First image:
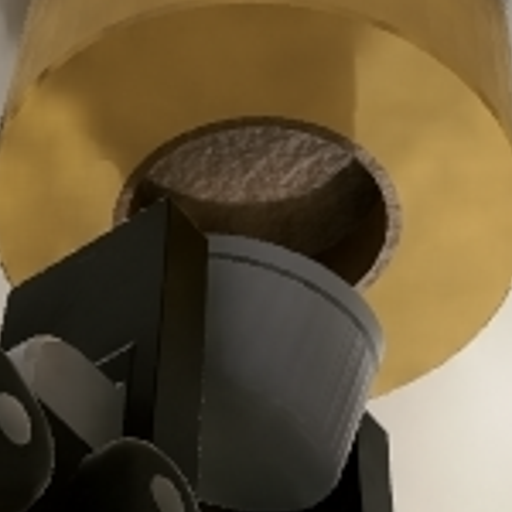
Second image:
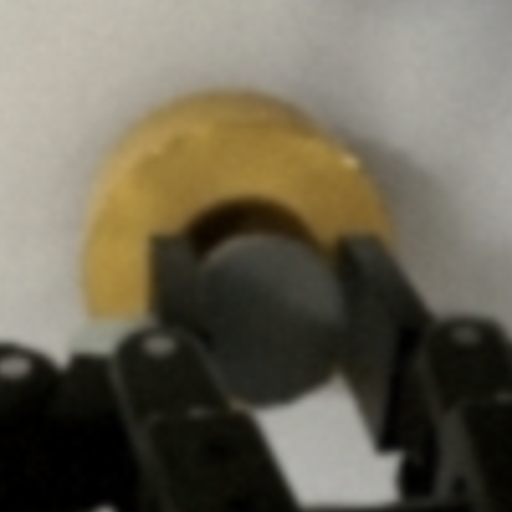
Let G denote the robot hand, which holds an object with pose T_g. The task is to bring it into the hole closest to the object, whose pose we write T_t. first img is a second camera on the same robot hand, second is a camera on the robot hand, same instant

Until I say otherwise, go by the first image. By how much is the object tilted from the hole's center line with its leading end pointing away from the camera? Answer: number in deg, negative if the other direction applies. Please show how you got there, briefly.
If it were straight, the object would be seen about 43° from end-on
It's seen about 57° from end-on
Its back end leans 57 - 43 = 14° away from the camera, so its leading end points toward the camera
Answer: -14
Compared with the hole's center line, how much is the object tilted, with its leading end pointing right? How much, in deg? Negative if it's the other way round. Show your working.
Leading end at (254, 317)
10 mm back along its center line: (223, 392)
If it were straight, that would be at (250, 384)
The difference has a component of 26.7 px left
At about 9.69 px/mm, that's 26.7 / 9.69 = 2.8 mm
Its back end leans asin(2.8 / 10) = 16° that way, so its leading end points right
Answer: 16
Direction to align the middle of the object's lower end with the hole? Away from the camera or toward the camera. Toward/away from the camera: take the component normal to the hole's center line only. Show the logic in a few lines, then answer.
The first image: leading end at (254, 317), hole at (255, 228)
The second image: leading end at (255, 315), hole at (242, 277)
Let g be the gap along the axis, d the offset away from the first image's camera, and s the offset to the right in the first image
s ≈ 0.5 mm
In the first image it looks 9.6 mm out along the axis: 0.64 g + 0.77 d = 9.6
In the second image it looks 7.3 mm out along the axis: 0.4 g - 0.78 d + 0.49 s = 7.3
Solving: g = 16.0 mm, d = -0.8 mm
Answer: Away
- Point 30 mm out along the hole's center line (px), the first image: (244, 418)
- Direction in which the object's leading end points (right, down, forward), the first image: [0.34, -0.74, 0.58]
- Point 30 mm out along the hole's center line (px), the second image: (264, 345)
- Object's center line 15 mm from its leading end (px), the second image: (268, 321)
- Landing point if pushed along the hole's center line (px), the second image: (244, 281)
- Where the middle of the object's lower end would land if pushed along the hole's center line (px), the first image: (260, 222)
